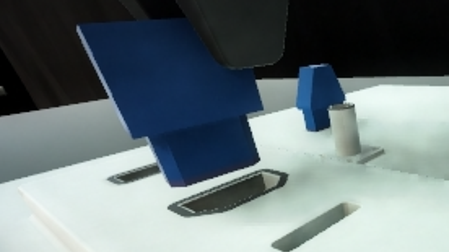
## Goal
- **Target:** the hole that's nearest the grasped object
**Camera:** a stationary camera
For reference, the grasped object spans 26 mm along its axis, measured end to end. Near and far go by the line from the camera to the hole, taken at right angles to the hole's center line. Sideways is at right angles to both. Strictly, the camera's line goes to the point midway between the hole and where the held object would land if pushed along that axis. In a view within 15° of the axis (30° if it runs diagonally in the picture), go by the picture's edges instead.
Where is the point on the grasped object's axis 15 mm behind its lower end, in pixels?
[186, 93]
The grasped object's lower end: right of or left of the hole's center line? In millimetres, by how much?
2.5 mm left
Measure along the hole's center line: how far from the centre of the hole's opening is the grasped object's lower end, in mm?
5.5 mm
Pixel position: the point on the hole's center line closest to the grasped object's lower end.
[229, 166]
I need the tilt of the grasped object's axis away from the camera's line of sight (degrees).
74
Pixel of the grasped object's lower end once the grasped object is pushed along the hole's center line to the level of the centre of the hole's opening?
[225, 195]
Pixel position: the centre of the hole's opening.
[237, 191]
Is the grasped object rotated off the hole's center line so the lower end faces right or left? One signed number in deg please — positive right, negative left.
1
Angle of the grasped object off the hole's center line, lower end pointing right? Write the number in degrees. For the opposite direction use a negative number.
1
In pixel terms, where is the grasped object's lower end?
[216, 170]
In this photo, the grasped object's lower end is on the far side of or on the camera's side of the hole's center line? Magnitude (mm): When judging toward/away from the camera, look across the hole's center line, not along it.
0.9 mm to the camera's side
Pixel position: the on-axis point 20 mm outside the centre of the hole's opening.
[204, 92]
